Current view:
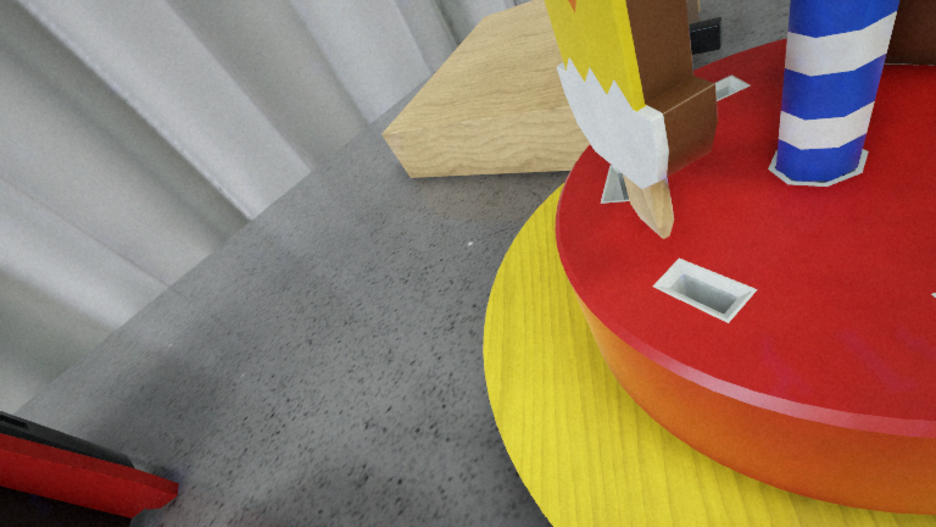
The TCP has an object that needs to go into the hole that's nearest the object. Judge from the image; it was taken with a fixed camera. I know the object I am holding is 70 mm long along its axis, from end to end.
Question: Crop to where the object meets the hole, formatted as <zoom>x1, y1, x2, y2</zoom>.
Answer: <zoom>500, 80, 800, 380</zoom>
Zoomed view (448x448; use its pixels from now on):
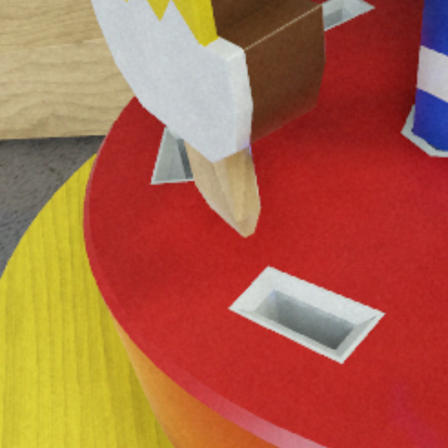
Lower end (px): (231, 219)
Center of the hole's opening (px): (302, 311)
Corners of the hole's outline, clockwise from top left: (270, 275), (369, 315), (337, 352), (241, 306)
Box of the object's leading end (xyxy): [207, 199, 257, 240]
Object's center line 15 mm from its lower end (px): (210, 121)
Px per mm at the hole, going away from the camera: 6.9
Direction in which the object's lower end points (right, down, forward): [0.44, 0.63, 0.64]
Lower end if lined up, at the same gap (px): (296, 260)
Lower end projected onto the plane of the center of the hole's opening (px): (241, 268)
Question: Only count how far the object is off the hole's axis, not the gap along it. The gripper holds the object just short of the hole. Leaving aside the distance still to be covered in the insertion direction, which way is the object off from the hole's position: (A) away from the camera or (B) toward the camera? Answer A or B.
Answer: A
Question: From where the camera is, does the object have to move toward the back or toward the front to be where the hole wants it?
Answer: front
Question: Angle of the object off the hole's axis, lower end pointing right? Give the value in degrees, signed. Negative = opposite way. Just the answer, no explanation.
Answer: 1
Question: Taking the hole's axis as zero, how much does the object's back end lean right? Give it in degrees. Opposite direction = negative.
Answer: -1
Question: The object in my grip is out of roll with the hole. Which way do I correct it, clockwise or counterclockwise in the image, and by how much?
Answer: Counterclockwise, by 21°.
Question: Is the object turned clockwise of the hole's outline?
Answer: Yes.
